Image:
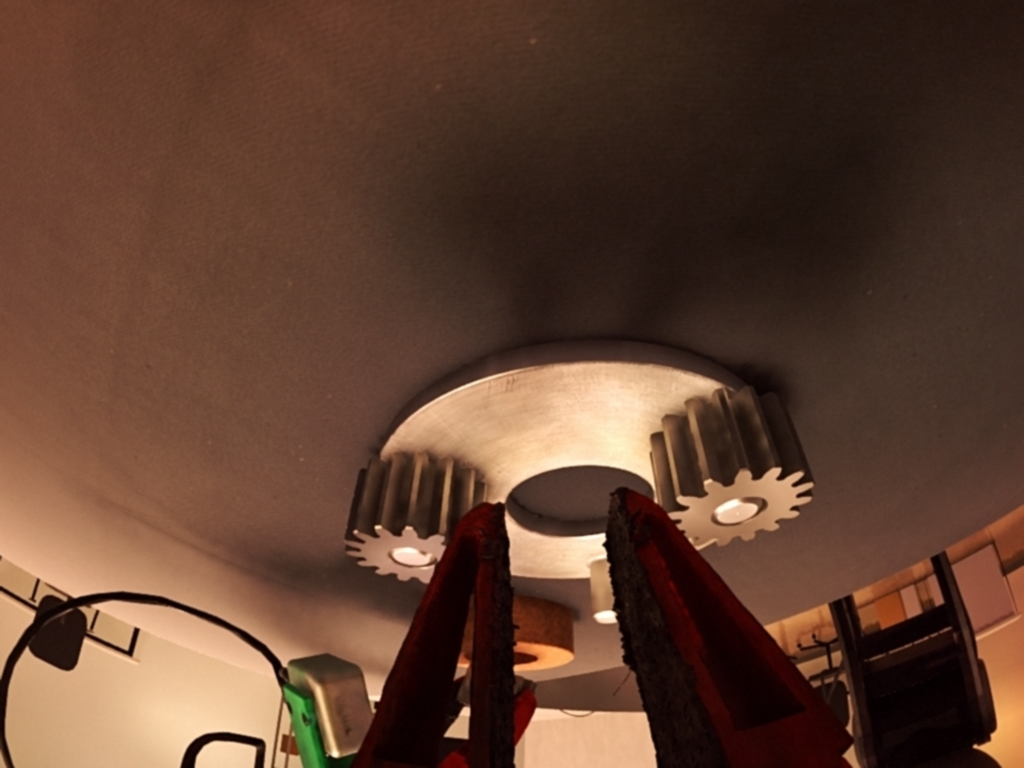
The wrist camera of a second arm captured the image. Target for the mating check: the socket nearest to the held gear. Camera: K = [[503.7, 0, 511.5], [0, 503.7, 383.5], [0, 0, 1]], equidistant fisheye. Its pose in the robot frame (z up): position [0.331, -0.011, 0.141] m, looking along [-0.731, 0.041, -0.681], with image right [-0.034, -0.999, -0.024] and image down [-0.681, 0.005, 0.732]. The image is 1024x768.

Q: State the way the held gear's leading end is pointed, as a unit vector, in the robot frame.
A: [0.04, -0.29, -0.96]

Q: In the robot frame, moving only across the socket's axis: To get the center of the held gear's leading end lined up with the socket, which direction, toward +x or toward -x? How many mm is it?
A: Hard to tell from this view: probably between 1.0 mm -x and 12.0 mm +x. A closer look or another angle would help.

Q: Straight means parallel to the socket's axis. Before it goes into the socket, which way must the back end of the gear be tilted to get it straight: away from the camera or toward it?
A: The back end must be tilted 3.2° toward the camera.

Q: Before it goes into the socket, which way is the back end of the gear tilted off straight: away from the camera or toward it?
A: The back end is tilted 3.2° away from the camera.

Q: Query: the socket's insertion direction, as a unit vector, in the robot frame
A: [0.00, 0.00, -1.00]

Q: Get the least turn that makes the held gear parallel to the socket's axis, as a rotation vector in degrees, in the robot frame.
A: [17, 2, 0]

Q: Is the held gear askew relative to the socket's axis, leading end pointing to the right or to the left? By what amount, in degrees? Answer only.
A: 16.7° right

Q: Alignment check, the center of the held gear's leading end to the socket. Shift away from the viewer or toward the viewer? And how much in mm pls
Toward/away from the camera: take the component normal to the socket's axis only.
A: Hard to tell from this view: somewhere between 5.0 mm toward and 8.0 mm away. A closer look or another angle would help.

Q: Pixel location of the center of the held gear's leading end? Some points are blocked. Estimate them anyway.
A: (503, 674)

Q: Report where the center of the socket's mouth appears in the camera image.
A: (501, 658)

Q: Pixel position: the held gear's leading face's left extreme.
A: (469, 662)

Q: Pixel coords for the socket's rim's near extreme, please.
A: (501, 650)

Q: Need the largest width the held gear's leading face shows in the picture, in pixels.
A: 71

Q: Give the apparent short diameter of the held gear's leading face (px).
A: 8

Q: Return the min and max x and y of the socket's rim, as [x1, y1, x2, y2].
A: [463, 650, 538, 665]

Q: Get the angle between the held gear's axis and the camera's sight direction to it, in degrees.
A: 83.5

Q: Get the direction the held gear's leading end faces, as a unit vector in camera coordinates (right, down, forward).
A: [0.31, -0.73, 0.61]

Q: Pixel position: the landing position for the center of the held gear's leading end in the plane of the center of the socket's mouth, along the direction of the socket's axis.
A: (503, 659)
